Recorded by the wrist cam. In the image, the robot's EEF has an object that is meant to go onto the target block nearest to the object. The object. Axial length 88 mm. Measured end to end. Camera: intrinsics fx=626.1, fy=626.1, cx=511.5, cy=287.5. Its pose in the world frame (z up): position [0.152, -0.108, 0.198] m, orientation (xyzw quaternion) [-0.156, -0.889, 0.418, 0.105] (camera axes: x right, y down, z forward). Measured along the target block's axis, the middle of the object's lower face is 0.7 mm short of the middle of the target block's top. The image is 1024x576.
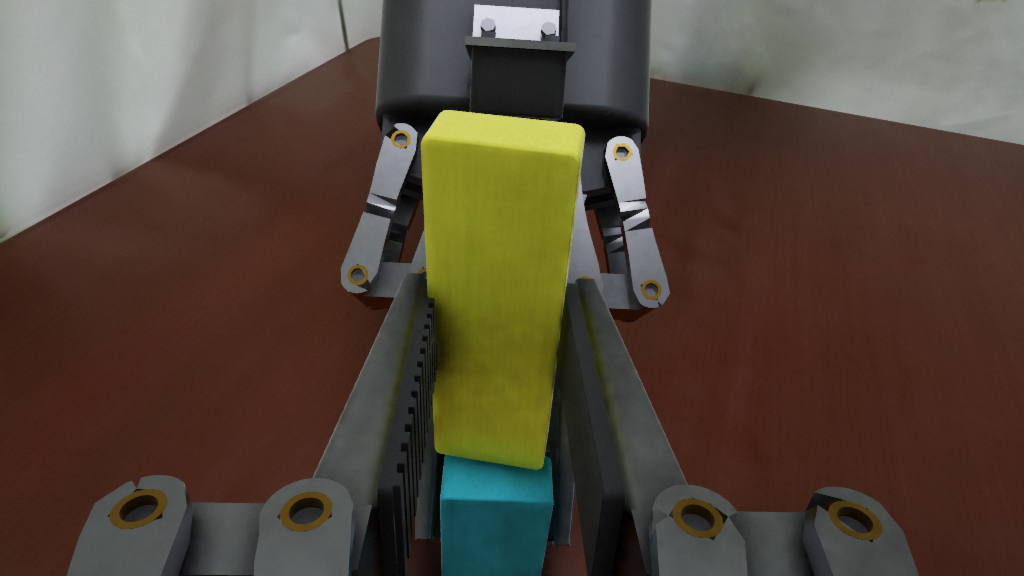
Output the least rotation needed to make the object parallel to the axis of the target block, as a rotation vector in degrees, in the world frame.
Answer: [-2, 0, 0]

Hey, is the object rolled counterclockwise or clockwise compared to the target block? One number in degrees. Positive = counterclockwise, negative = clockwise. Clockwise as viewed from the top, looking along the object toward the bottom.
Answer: -10

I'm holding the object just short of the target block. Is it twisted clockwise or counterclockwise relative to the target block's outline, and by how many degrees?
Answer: Clockwise, 10 degrees.

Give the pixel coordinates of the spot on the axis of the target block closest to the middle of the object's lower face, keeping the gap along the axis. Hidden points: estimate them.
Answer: (497, 474)

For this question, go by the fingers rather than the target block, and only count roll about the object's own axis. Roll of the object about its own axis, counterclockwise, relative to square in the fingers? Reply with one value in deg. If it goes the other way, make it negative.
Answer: -10

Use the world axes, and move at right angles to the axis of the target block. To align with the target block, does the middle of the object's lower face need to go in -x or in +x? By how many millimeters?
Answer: +x, 2.1 mm

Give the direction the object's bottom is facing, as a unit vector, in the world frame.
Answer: [0.00, 0.03, -1.00]

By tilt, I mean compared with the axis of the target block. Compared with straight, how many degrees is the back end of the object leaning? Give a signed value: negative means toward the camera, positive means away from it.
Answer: +2°

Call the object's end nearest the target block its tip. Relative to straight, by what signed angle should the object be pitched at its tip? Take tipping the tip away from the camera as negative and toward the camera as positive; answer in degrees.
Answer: -2°

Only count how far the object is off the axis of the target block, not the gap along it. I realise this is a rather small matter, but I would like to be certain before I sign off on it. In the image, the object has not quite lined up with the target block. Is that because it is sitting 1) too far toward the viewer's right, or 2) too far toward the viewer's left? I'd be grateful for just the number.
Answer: 2

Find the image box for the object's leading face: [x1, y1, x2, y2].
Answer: [434, 415, 548, 472]

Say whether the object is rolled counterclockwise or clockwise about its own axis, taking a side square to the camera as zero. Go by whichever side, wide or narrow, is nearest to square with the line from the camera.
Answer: clockwise

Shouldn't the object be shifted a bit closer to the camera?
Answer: Yes

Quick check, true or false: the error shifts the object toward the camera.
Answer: False

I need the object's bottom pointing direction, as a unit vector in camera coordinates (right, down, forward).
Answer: [-0.05, 0.79, 0.61]

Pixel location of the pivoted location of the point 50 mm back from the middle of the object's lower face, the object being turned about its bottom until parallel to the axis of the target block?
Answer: (501, 299)

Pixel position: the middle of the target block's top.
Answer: (497, 475)

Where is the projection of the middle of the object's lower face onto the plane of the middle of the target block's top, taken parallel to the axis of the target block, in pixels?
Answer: (492, 444)
